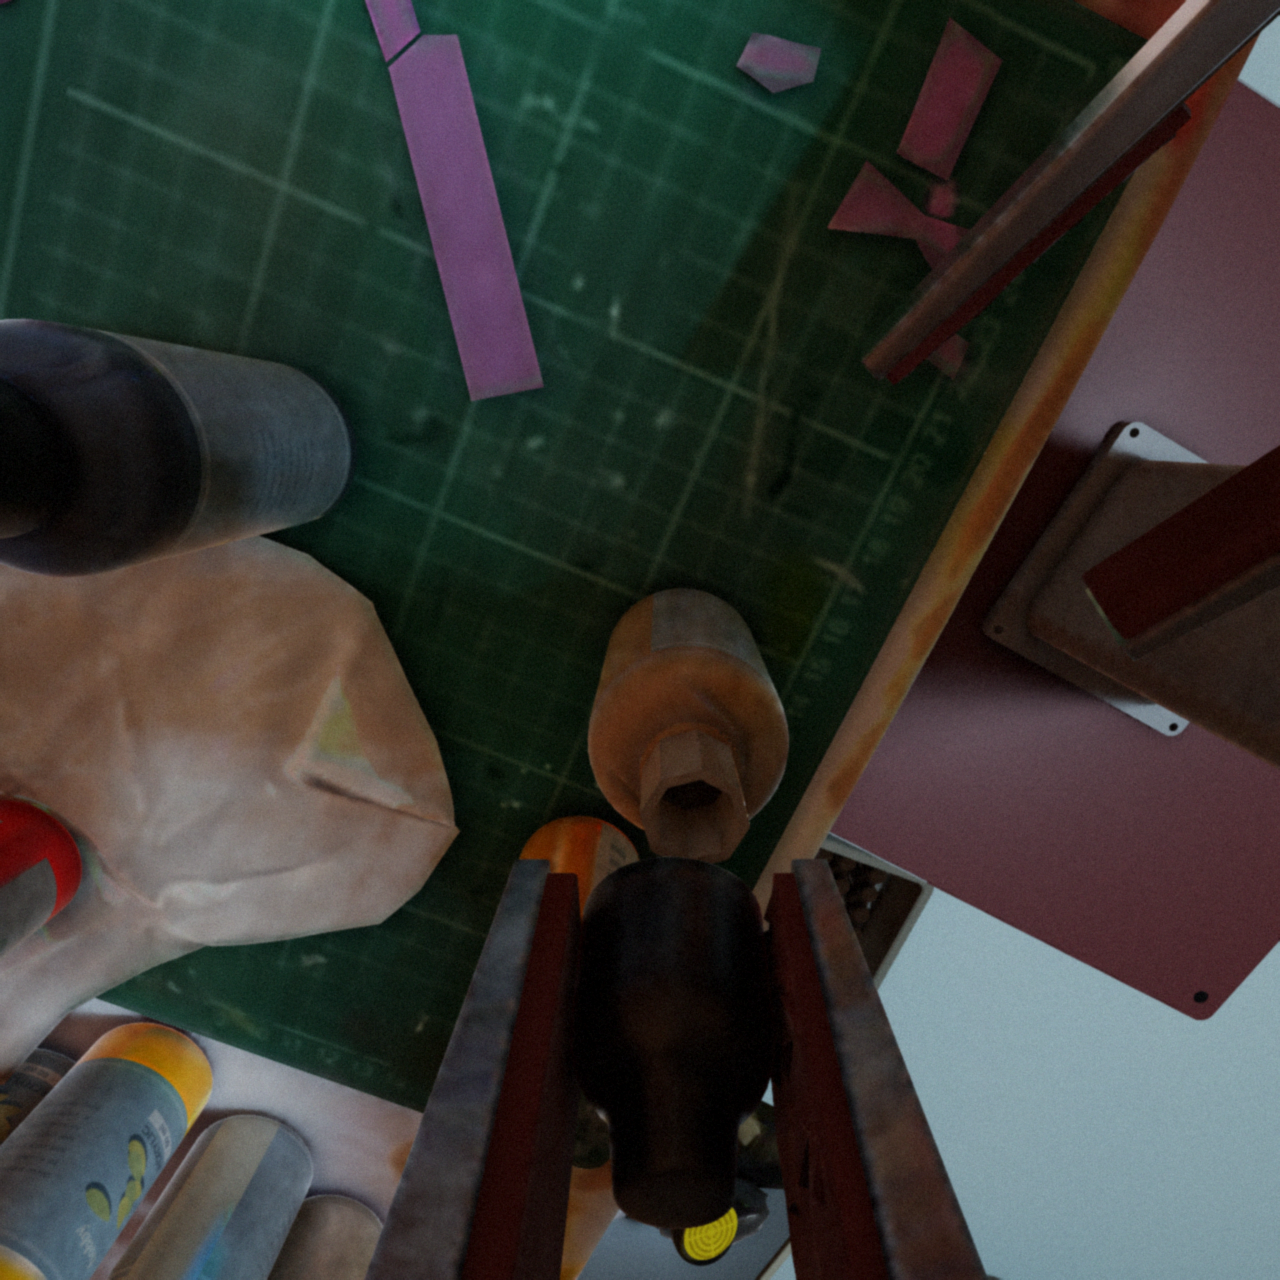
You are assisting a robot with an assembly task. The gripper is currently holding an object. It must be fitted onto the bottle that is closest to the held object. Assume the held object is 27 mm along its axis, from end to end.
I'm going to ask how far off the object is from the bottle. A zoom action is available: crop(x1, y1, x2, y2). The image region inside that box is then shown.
crop(390, 530, 1140, 1280)
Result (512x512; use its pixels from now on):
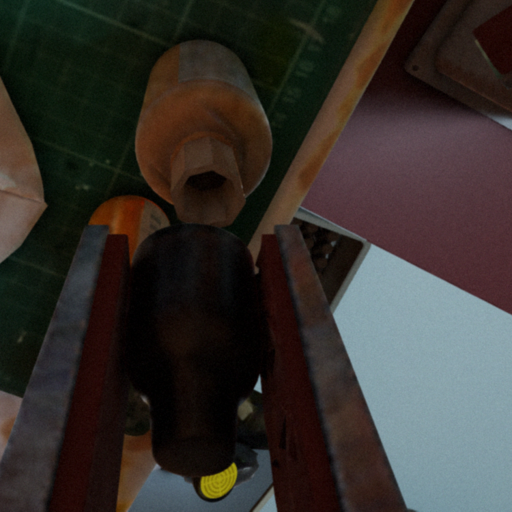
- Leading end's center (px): (192, 265)
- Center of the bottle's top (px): (208, 198)
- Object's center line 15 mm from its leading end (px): (192, 356)
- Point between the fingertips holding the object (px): (191, 286)
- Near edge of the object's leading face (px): (188, 221)
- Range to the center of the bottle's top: 10.6 cm
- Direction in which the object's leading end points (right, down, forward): [0.03, -0.50, 0.86]
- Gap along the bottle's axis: 21 mm
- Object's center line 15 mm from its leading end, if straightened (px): (194, 335)

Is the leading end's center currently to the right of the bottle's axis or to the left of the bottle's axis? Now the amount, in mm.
Left, 3 mm

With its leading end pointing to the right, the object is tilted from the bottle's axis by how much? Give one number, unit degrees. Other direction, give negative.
2

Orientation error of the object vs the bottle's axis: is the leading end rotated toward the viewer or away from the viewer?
Toward
